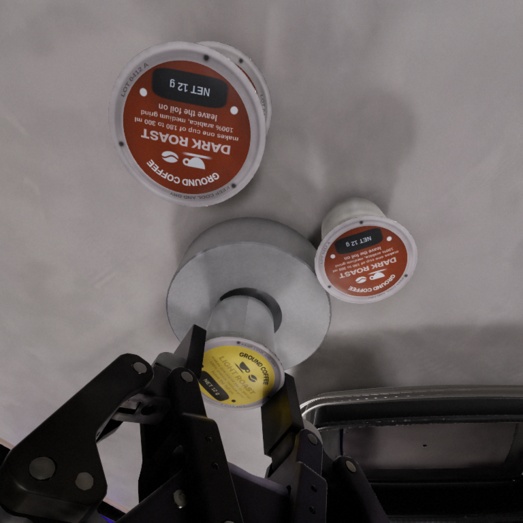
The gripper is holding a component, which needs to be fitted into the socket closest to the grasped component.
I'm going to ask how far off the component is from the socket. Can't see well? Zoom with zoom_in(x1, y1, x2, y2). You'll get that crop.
zoom_in(180, 260, 320, 400)
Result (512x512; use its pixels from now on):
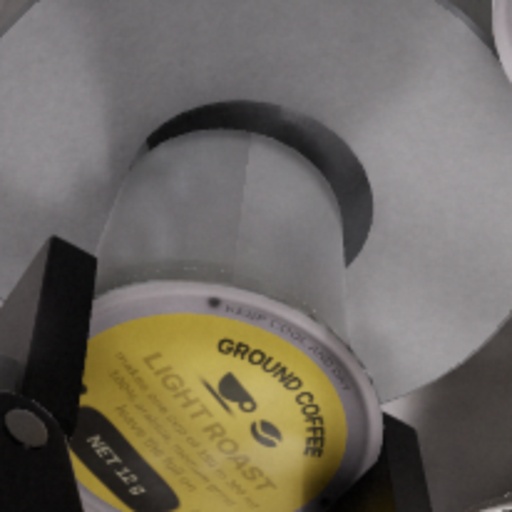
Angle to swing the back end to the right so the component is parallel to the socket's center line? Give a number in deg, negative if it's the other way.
0
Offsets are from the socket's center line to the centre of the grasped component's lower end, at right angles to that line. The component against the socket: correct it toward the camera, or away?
toward the camera
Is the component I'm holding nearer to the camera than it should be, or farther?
It's farther than it should be.
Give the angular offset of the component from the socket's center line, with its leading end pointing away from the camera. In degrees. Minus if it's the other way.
0
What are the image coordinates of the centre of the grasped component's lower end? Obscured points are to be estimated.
[228, 219]
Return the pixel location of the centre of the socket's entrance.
[248, 205]
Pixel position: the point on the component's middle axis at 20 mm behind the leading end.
[216, 302]
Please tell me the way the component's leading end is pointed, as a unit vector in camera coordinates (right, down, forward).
[0.05, -0.50, 0.87]
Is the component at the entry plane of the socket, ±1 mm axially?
yes
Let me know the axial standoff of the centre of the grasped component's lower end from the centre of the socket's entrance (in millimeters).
0.6 mm
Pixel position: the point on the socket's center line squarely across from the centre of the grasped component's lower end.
[248, 207]
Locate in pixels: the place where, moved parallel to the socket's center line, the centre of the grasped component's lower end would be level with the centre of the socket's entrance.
[229, 217]
